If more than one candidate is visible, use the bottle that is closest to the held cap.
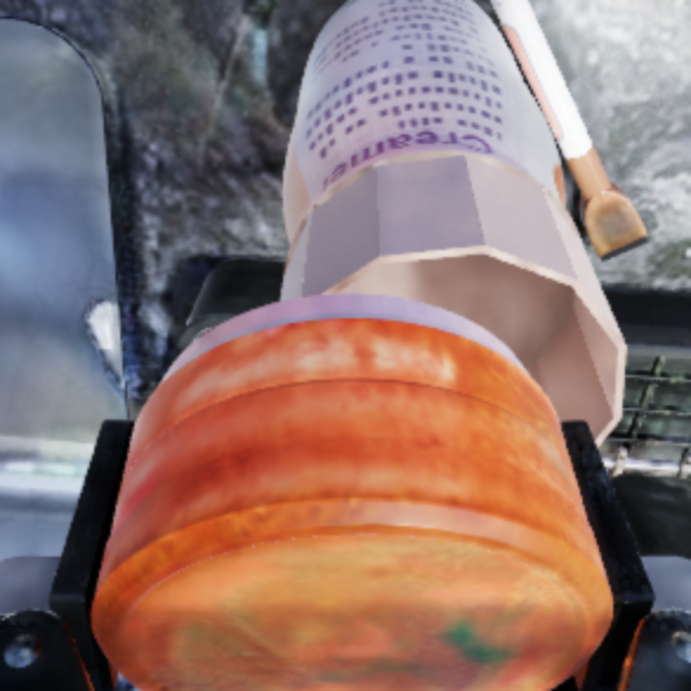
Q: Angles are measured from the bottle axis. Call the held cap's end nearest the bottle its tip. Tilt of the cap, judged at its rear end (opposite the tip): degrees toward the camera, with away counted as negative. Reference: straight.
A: -10°
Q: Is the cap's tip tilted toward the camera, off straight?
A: Yes.
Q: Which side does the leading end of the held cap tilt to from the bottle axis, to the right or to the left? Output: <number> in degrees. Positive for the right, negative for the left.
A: -2
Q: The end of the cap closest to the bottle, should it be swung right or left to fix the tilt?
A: It should be swung right.
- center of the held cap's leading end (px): (344, 429)
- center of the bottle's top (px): (445, 398)
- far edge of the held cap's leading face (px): (355, 528)
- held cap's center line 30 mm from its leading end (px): (349, 596)
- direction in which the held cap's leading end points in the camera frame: [-0.02, -0.70, 0.72]
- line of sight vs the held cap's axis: 54°
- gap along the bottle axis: 0.0086 m
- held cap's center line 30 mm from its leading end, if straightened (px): (339, 576)
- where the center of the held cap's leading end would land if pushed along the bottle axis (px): (346, 397)
